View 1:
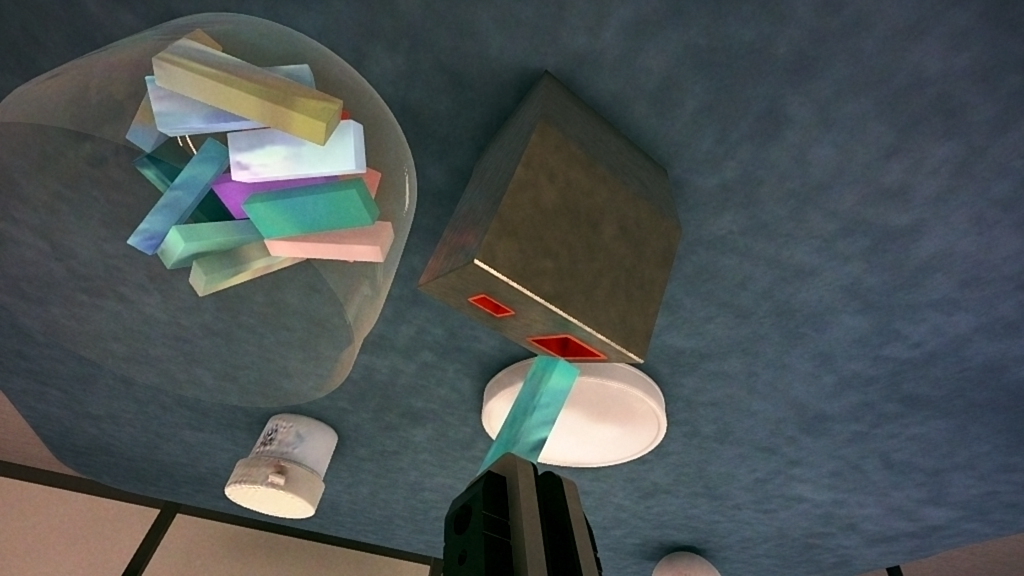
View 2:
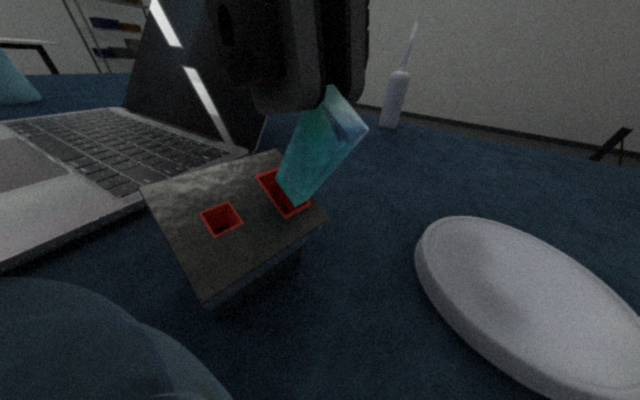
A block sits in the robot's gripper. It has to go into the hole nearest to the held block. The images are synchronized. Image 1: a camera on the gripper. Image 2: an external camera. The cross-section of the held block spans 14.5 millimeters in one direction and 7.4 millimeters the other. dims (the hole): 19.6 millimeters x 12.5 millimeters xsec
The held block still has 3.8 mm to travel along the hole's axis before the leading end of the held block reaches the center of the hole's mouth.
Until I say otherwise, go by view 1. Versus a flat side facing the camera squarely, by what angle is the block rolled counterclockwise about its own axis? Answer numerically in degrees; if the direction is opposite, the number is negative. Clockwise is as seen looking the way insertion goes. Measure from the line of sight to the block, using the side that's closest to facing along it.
-28
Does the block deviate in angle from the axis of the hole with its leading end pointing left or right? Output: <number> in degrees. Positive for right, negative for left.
6
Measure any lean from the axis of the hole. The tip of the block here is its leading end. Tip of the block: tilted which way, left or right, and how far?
6° to the right
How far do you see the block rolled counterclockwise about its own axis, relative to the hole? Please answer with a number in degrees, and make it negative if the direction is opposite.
3
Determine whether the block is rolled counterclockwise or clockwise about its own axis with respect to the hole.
Counterclockwise
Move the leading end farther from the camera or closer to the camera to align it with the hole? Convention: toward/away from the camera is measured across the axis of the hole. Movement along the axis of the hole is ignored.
Closer
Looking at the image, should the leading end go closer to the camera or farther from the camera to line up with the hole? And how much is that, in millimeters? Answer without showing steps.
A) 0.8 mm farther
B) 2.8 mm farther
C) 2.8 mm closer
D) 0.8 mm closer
C
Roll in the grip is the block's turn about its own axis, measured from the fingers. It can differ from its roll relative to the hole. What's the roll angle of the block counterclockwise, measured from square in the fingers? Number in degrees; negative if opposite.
6
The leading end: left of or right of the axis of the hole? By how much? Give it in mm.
0.3 mm left
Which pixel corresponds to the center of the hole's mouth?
(564, 348)
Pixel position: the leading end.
(558, 362)
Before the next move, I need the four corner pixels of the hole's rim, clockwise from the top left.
(530, 339), (567, 336), (602, 357), (561, 357)
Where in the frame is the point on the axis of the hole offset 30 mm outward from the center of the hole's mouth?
(527, 450)
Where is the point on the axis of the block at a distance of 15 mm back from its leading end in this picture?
(535, 409)
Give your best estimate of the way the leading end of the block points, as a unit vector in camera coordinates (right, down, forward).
[0.46, -0.84, 0.28]
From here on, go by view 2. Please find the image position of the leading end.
(291, 189)
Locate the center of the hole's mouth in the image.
(283, 190)
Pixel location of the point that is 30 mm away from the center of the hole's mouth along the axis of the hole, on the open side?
(307, 137)
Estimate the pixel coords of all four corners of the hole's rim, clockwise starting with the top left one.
(258, 177), (282, 168), (308, 202), (284, 215)
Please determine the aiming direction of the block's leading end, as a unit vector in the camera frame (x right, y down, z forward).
[-0.39, 0.38, 0.84]
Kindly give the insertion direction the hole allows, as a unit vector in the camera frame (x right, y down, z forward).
[-0.38, 0.49, 0.79]
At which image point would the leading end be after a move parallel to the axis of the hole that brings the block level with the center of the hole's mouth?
(289, 193)
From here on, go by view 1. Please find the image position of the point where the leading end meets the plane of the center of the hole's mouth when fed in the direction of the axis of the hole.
(562, 350)
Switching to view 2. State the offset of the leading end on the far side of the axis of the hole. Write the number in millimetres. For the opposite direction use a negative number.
-0.4
